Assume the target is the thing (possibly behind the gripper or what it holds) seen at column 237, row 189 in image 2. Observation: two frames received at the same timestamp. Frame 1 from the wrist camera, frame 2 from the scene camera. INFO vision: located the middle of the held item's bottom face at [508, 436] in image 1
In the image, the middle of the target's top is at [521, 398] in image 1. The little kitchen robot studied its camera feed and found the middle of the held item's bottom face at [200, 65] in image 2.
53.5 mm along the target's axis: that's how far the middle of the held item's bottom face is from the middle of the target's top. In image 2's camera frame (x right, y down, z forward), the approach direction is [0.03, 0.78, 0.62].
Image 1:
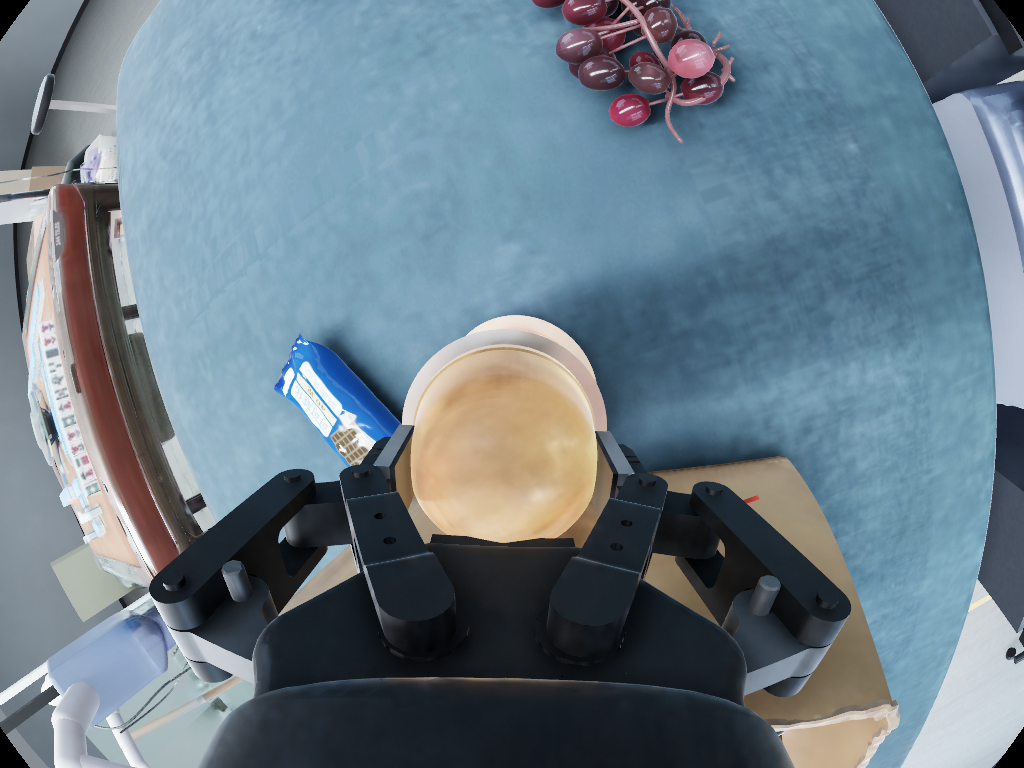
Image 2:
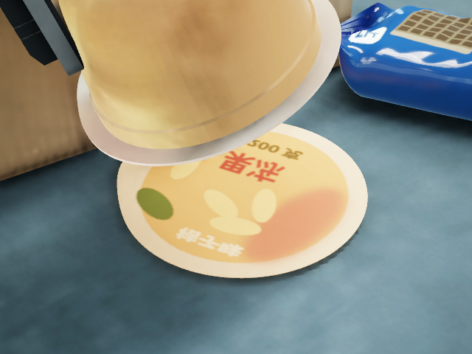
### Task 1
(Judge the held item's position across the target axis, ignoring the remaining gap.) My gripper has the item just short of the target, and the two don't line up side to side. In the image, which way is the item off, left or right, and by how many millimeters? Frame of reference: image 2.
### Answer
Left, 10.5 mm
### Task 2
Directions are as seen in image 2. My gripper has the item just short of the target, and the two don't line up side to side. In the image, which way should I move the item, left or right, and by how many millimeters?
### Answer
Right, 10.5 mm
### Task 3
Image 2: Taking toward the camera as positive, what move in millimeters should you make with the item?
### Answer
-2.5 mm
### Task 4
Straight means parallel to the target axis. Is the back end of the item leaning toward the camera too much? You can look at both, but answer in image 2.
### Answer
Yes
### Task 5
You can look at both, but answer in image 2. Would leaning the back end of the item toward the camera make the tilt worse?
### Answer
Yes
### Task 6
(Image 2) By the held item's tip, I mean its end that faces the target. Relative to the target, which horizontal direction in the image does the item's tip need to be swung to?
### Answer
Left
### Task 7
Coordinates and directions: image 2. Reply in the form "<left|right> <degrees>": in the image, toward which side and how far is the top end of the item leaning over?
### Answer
left 18
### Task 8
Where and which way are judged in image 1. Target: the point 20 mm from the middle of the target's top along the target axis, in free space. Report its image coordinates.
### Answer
[509, 409]
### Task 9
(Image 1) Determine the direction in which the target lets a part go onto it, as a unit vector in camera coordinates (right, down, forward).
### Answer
[0.31, -0.24, 0.92]
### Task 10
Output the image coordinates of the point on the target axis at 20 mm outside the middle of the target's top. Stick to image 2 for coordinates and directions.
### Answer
[235, 144]
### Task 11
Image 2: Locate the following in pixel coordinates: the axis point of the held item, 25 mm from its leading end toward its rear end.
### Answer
[170, 2]
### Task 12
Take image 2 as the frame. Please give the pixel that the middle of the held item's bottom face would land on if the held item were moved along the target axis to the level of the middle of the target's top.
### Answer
[208, 195]
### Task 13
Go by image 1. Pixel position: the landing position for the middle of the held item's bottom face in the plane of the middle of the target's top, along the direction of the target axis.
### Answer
[540, 401]
